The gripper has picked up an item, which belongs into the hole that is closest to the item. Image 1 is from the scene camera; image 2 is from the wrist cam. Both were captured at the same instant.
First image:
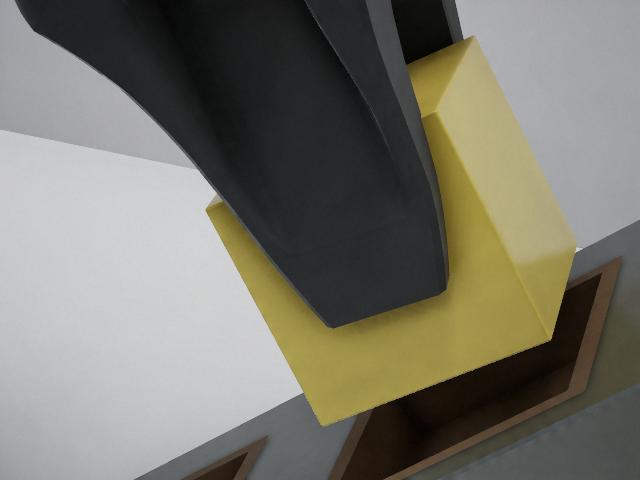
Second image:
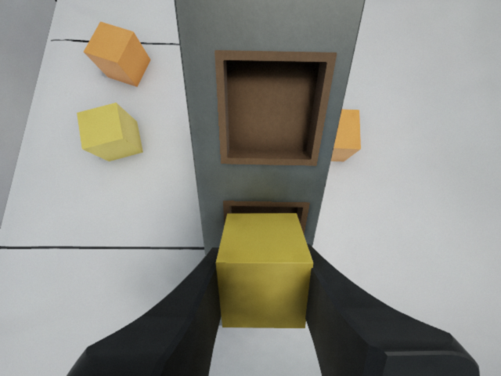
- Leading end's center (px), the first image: [454, 333]
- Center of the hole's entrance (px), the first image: [469, 385]
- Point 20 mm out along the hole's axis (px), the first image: [403, 286]
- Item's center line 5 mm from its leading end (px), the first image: [440, 307]
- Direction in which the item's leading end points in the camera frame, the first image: [0.45, 0.86, 0.24]
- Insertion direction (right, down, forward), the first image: [0.55, 0.81, 0.21]
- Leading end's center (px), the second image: [261, 241]
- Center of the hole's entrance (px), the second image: [264, 234]
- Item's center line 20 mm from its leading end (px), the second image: [262, 265]
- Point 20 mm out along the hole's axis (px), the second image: [265, 259]
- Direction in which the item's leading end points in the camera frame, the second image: [0.02, -0.40, 0.92]
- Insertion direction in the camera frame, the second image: [0.01, -0.50, 0.87]
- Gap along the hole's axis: 9 mm
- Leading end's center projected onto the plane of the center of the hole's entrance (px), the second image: [261, 232]
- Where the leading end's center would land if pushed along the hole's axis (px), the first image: [482, 374]

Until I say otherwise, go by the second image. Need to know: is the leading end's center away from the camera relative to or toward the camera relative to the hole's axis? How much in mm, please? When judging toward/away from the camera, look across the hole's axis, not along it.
2 mm toward

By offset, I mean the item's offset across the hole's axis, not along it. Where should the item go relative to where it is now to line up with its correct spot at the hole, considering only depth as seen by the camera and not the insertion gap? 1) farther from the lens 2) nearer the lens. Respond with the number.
1

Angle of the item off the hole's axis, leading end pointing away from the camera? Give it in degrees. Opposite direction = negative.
6.4

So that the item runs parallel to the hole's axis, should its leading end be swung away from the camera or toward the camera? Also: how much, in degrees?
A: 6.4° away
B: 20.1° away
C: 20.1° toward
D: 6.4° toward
D

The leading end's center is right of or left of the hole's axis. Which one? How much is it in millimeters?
2 mm left

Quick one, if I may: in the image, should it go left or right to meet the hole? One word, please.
right

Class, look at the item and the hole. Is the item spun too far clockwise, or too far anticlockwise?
anticlockwise
